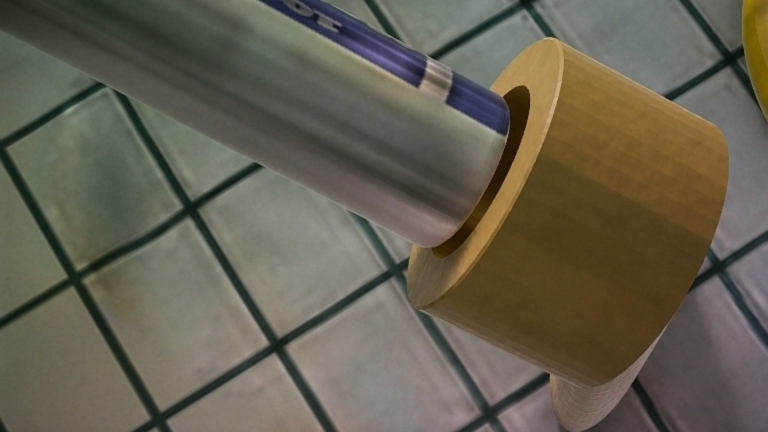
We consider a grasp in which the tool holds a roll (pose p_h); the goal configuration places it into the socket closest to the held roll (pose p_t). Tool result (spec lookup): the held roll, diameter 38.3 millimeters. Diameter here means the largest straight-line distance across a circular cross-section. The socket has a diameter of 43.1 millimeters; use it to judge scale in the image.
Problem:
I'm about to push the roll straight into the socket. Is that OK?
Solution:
No. Move the roll 2.0 mm up in the image. Then slide it straight in.
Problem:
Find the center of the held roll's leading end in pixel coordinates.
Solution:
[471, 177]
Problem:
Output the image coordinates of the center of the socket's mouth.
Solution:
[479, 171]
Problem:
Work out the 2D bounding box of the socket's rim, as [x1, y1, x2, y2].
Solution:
[431, 85, 530, 258]
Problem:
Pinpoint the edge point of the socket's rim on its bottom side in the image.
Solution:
[435, 257]
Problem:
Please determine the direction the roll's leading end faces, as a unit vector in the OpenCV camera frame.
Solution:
[0.87, 0.45, 0.21]
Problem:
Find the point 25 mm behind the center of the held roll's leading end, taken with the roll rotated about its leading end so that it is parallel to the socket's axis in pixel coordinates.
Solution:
[373, 127]
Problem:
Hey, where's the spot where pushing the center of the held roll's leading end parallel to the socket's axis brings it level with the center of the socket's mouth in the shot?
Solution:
[474, 179]
